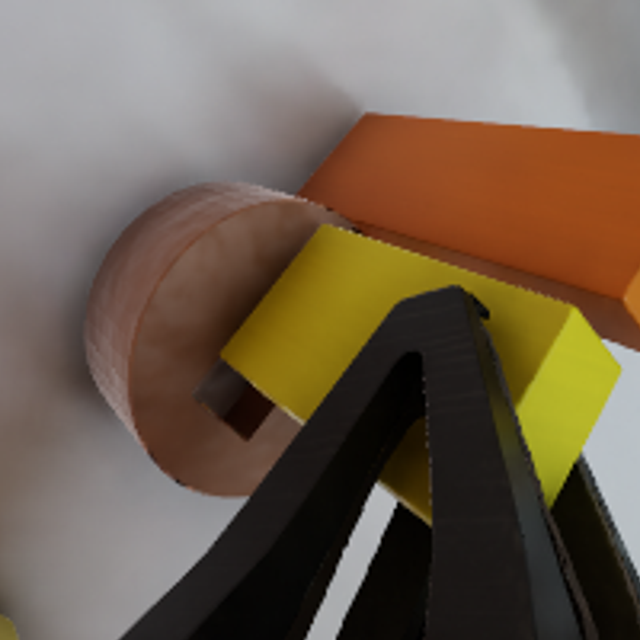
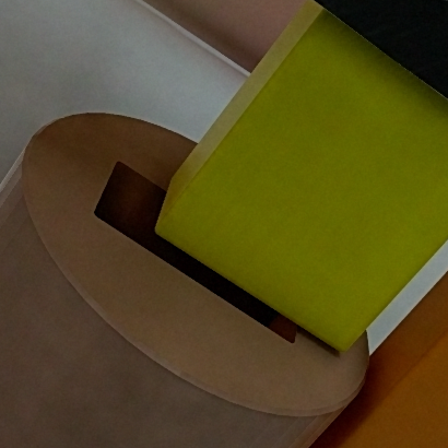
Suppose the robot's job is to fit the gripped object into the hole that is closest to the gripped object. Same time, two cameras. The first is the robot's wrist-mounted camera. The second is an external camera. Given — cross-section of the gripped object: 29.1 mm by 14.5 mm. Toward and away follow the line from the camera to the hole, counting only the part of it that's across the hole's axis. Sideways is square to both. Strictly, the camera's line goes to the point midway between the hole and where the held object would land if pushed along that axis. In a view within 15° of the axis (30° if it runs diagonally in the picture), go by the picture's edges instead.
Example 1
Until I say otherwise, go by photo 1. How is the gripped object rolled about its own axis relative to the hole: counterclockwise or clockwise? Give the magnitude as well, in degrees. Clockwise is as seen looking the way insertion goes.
1° counterclockwise
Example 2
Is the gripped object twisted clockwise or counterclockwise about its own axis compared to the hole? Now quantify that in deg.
1° counterclockwise
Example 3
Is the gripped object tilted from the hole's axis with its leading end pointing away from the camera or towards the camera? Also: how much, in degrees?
1° towards
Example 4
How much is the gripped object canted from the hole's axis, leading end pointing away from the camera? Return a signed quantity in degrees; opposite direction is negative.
-1
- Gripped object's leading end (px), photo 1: x=296, y=308
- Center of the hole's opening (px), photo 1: x=276, y=346
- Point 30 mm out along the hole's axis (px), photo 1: x=370, y=407
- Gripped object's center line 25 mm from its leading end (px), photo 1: x=376, y=351
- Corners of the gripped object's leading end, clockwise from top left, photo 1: x=322, y=221, x=366, y=268, x=269, y=399, x=217, y=354
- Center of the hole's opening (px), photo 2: x=202, y=249
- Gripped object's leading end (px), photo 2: x=254, y=265
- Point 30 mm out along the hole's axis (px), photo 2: x=338, y=77
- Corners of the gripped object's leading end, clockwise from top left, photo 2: x=169, y=179, x=348, y=294, x=343, y=356, x=151, y=233
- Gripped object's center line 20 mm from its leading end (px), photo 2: x=344, y=156
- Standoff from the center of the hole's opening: 1 mm
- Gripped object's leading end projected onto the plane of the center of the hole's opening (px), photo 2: x=250, y=270
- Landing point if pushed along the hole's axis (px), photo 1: x=294, y=307
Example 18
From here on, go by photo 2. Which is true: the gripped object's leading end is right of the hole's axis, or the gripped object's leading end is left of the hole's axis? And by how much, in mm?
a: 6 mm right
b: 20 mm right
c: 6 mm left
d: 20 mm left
a
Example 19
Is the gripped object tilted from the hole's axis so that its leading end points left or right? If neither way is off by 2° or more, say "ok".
ok
